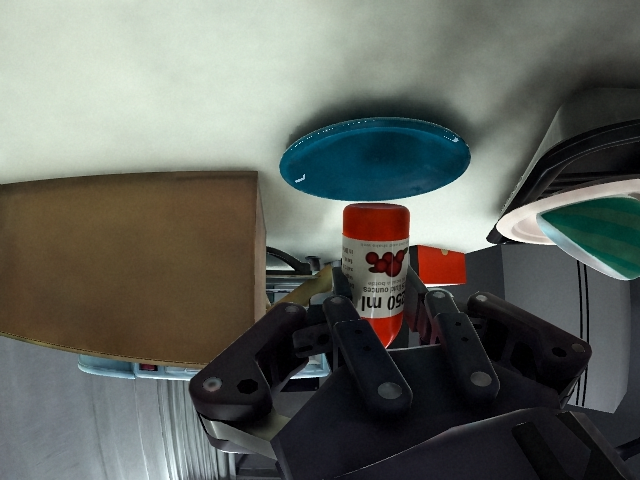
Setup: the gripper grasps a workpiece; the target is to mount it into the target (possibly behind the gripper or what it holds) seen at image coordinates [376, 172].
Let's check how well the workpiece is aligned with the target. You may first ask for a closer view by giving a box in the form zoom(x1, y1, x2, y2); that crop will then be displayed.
zoom(220, 100, 580, 460)
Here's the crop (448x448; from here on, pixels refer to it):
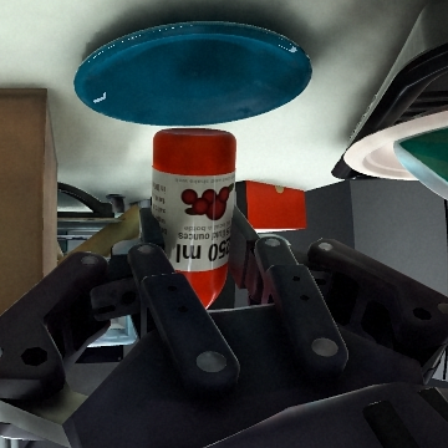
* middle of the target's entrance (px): [194, 90]
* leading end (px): [195, 130]
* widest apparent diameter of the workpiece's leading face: 79 px
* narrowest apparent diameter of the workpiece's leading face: 8 px
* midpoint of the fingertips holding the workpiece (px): [187, 226]
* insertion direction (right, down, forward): [-0.01, -0.98, 0.19]
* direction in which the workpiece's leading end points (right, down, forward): [0.00, -0.98, -0.22]
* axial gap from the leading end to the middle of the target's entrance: 17.5 mm
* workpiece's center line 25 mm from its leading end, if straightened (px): [198, 193]
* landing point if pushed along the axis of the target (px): [192, 90]

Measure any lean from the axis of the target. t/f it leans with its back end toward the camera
false

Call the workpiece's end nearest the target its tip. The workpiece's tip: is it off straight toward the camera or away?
Toward, by 23°.

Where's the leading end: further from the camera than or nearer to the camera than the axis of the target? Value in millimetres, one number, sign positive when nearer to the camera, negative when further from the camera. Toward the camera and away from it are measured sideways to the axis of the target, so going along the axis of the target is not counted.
0.4
